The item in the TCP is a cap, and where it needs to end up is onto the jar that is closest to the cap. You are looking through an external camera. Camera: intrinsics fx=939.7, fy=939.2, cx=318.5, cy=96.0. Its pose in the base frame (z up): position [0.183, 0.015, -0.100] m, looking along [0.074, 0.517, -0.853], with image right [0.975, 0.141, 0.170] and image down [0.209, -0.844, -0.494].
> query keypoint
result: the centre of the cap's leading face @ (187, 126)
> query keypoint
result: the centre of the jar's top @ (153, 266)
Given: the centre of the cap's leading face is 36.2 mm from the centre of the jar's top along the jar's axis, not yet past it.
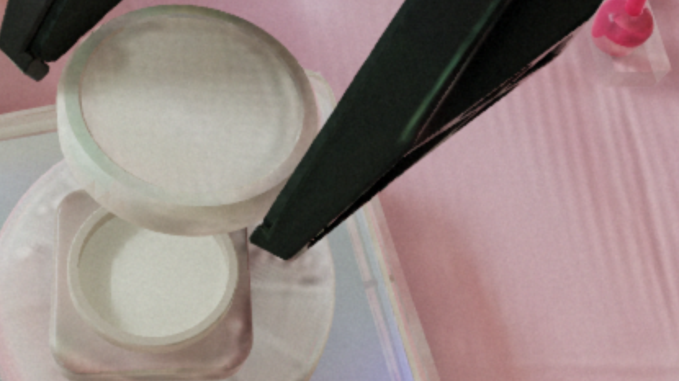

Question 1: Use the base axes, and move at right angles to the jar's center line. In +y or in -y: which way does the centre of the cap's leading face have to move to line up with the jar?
-y

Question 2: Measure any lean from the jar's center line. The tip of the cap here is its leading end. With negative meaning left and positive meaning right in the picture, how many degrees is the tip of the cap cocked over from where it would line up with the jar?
-3°

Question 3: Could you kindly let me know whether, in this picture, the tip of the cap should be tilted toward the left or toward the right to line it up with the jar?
The tip should be tilted toward the right.

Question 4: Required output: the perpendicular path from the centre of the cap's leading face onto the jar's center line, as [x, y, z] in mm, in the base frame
[-2.1, -5.7, 0.0]

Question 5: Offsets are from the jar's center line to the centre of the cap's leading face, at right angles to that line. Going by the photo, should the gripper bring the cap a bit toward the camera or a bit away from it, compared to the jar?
A bit toward the camera, 5 mm.

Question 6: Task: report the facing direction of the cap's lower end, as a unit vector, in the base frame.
[-0.04, -0.08, -1.00]

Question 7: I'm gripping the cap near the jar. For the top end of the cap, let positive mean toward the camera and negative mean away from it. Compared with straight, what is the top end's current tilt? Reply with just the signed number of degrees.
-4

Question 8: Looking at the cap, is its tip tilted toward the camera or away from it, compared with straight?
toward

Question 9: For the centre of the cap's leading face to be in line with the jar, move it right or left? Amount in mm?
left, 3 mm

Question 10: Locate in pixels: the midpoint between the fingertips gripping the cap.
(134, 160)

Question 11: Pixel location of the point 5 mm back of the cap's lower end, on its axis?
(191, 104)

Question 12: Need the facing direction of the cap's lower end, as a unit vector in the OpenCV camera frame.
[-0.22, 0.55, 0.80]

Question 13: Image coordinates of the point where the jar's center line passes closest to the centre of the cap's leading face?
(159, 164)

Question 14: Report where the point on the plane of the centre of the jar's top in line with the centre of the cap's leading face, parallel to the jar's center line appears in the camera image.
(175, 234)

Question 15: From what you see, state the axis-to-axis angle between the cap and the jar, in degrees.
5 deg
